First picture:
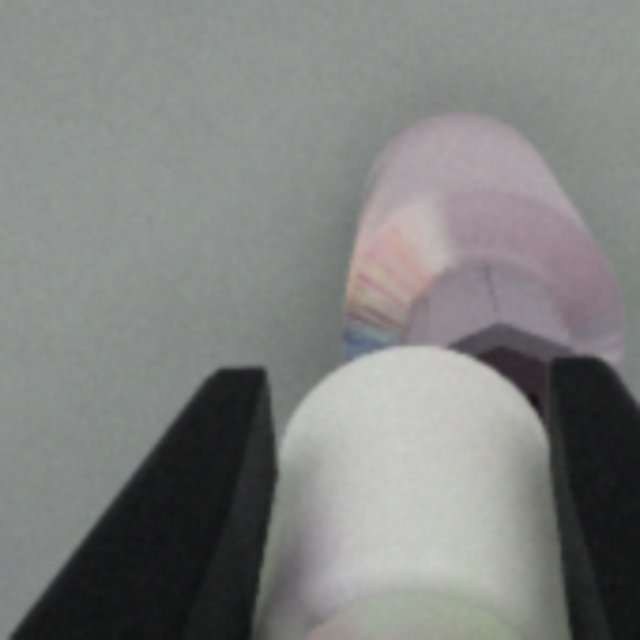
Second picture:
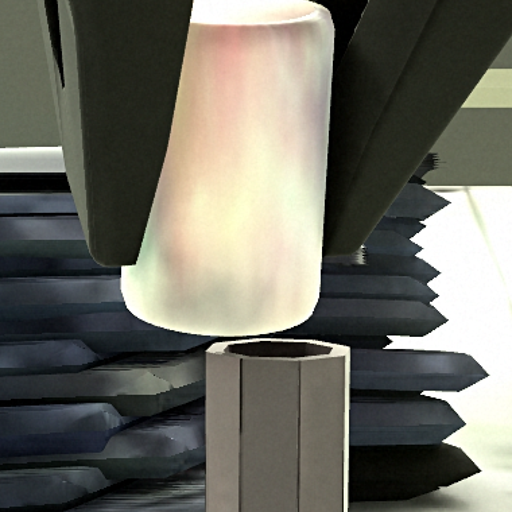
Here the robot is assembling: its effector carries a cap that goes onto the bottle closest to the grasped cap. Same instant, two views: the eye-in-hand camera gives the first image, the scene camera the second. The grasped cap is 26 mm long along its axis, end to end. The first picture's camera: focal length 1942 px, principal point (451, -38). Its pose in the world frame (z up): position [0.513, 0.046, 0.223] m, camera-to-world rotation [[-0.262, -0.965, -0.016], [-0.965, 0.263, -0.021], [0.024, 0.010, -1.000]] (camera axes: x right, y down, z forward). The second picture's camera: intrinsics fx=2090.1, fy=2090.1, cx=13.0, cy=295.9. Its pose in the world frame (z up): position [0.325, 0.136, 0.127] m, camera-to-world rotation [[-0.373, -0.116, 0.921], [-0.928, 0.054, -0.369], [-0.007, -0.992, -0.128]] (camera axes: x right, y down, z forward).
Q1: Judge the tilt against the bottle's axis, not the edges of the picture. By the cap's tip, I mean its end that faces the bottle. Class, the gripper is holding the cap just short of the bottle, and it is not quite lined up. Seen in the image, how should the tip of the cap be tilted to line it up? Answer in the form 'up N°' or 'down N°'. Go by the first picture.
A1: down 12.3°

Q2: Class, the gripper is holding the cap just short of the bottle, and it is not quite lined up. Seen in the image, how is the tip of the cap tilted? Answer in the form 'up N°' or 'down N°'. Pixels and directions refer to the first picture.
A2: up 12.3°

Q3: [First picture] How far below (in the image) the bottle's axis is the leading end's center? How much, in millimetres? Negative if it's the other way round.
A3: 2

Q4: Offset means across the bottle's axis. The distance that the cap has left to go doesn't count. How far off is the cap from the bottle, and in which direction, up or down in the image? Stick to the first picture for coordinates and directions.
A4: 2 mm down
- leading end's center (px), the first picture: (415, 464)
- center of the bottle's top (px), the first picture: (503, 422)
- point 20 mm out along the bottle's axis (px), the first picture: (522, 514)
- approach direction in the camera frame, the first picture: [-0.02, -0.01, 1.00]
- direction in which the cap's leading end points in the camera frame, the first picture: [-0.01, -0.22, 0.98]
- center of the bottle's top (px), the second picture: (278, 349)
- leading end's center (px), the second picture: (218, 306)
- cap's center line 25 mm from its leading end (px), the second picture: (230, 17)
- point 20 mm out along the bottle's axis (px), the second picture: (280, 117)
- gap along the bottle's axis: 4 mm
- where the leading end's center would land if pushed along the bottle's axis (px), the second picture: (218, 353)
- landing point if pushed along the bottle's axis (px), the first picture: (415, 447)

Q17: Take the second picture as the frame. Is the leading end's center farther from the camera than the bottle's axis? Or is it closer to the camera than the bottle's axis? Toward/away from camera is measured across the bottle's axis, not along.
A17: closer

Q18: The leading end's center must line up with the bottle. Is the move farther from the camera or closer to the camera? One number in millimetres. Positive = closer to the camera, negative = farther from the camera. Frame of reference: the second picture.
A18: -3
